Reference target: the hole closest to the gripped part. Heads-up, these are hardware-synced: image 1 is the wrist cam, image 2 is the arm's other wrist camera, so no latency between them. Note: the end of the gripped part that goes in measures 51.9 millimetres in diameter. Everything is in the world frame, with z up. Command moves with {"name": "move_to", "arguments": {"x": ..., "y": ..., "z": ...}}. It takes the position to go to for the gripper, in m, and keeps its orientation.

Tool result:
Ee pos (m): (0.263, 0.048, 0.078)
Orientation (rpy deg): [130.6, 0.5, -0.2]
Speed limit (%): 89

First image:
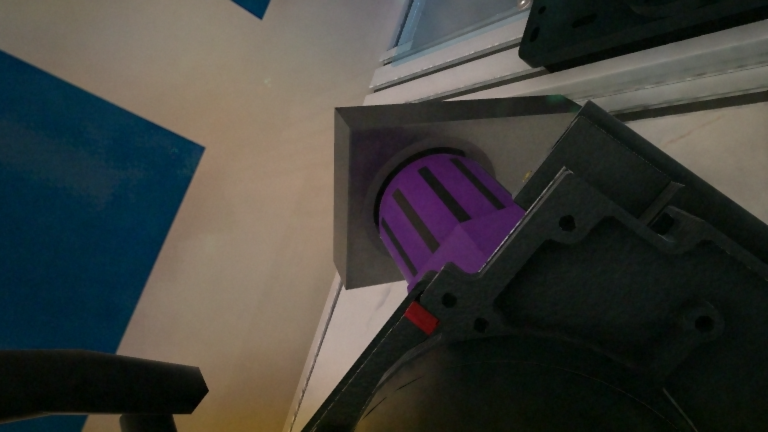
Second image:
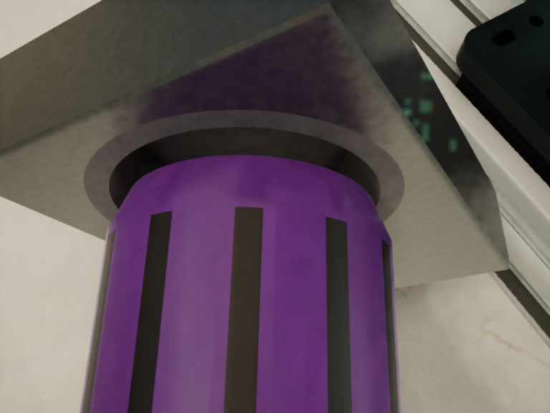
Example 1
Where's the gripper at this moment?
(0.263, 0.048, 0.078)
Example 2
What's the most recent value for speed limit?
89%
